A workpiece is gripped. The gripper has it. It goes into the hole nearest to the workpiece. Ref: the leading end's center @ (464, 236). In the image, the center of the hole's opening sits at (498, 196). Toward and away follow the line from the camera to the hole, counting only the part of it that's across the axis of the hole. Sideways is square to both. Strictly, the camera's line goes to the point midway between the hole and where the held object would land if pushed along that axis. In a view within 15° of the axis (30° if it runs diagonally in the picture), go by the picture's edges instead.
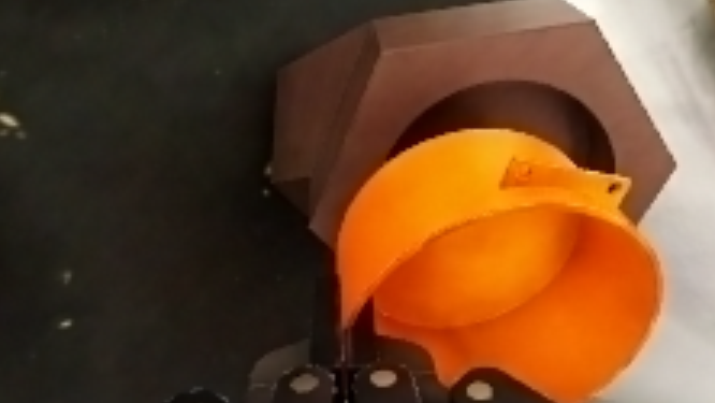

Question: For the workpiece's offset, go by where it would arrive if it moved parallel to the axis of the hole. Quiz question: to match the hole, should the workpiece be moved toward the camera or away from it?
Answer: Away from it

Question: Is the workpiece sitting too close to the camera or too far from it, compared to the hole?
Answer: Too close

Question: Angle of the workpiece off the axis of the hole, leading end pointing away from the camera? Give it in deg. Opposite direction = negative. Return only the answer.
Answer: -5

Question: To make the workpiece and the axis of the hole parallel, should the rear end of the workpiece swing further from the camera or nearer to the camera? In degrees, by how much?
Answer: 5° nearer
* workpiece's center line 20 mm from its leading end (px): (482, 280)
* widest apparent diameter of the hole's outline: 245 px
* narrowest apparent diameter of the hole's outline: 204 px
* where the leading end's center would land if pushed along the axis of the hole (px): (449, 193)
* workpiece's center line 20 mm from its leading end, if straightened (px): (478, 276)
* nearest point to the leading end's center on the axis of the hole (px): (519, 239)
